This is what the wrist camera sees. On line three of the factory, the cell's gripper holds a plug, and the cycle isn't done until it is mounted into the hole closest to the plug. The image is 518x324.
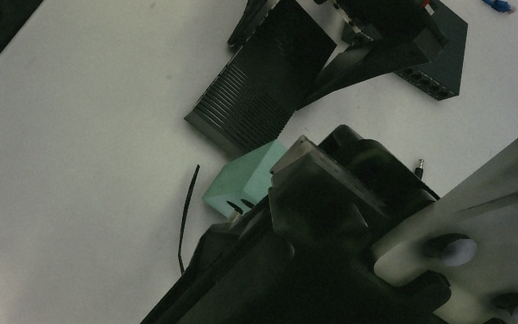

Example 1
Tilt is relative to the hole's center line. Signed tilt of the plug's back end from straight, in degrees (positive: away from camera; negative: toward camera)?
+13°

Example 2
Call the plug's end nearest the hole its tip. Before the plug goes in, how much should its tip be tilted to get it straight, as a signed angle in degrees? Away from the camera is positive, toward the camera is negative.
+13°

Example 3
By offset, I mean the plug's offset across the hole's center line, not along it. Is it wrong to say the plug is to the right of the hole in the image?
Yes
